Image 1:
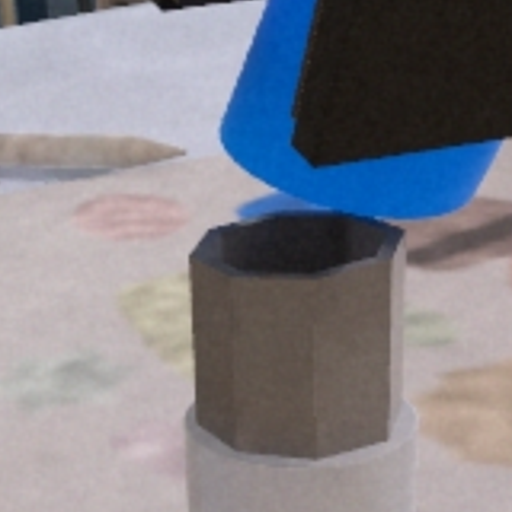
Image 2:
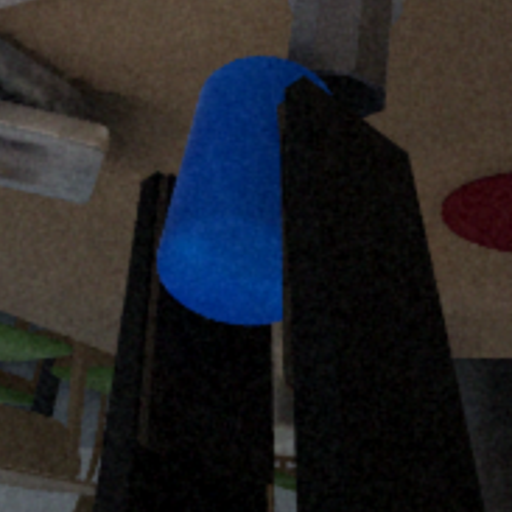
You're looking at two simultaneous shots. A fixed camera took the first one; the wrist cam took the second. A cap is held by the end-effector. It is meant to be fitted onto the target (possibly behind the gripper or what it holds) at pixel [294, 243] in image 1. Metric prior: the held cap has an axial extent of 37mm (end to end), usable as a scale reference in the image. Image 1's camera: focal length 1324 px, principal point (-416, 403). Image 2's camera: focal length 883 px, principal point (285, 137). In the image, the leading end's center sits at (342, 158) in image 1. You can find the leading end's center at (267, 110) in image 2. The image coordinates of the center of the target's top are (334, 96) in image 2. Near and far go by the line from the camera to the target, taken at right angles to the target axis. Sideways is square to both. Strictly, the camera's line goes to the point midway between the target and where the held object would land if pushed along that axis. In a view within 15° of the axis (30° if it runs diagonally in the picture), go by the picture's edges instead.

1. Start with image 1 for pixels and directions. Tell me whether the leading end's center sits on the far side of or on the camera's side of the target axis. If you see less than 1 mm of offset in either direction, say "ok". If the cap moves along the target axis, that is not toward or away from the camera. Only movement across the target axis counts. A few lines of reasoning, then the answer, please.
Image 1: leading end at (342, 158), target at (294, 243)
Image 2: leading end at (267, 110), target at (334, 96)
Let g be the gap along the axis, d the offset away from image 1's camera, and s the offset to the right in image 1
s ≈ 4.2 mm
In image 1 it looks 8.3 mm out along the axis: 0.93 g + 0.37 d - 0.01 s = 8.3
In image 2 it looks -11.3 mm across the axis (right is positive): -0.96 d - 0.29 s = -11.3
Solving: g = 4.8 mm, d = 10.5 mm
Answer: far side

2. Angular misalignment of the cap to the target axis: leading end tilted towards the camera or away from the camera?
away

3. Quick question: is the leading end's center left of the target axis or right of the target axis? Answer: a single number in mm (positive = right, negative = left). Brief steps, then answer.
Leading end at (342, 158), target at (294, 243)
Gap along the axis ≈ 4.8 mm
Pushed straight on, it lands at (342, 202)
Its miss has a component of 48.0 px right
Scale that way ≈ 11.44 px/mm
Offset = 48.0 / 11.44 = 4.2 mm
Answer: 4.2

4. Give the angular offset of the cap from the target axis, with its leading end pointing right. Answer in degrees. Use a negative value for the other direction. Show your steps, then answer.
Leading end at (342, 158)
10 mm back along its center line: (384, 66)
If it were straight, that would be at (343, 60)
The difference has a component of 41.2 px right
At about 12.02 px/mm, that's 41.2 / 12.02 = 3.4 mm
Its rear end leans asin(3.4 / 10) = 20° that way, so its leading end points left
Answer: -20
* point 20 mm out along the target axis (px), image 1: (292, 40)
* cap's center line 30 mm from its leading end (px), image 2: (244, 240)
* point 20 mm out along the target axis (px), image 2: (322, 200)
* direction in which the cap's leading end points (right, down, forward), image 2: [0.10, -0.67, 0.74]
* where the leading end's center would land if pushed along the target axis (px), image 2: (271, 86)
